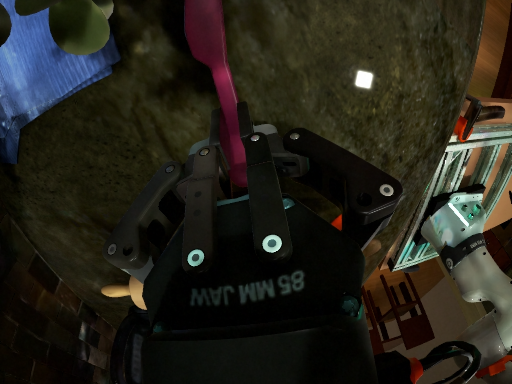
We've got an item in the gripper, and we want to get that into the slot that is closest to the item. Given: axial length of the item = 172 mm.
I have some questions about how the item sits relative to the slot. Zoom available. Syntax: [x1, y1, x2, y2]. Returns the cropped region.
[180, 80, 320, 220]
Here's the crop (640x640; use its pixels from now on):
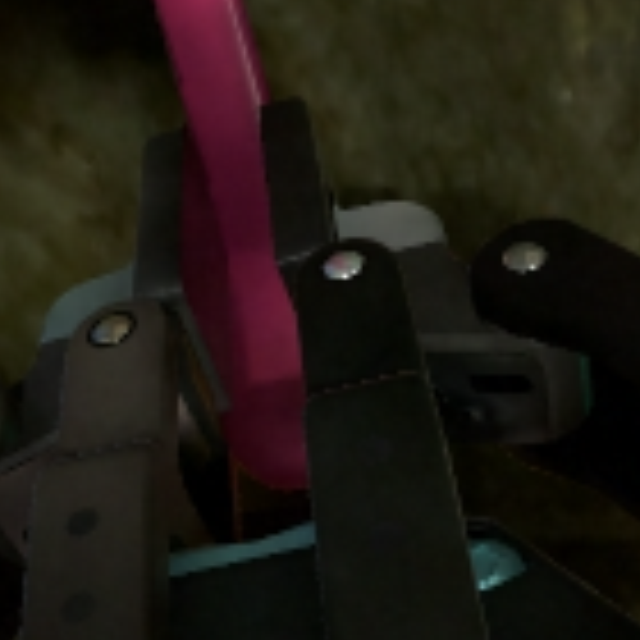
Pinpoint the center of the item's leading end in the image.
[306, 486]
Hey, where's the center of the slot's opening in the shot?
[258, 530]
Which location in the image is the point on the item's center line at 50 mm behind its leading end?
[243, 229]
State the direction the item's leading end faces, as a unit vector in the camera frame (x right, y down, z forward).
[0.16, 0.74, 0.65]
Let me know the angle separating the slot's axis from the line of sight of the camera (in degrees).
50.3°
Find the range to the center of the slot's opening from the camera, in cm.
18.6 cm
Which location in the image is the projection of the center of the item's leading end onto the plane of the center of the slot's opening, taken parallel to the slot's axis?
[309, 502]
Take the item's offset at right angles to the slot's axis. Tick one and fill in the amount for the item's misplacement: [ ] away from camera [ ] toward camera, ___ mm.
Away from camera, 4.0 mm
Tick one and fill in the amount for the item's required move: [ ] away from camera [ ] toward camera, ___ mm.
Toward camera, 4.0 mm
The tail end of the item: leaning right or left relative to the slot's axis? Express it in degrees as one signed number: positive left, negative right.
0.7
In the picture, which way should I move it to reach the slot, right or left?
left
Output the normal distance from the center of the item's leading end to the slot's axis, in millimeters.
10.6 mm
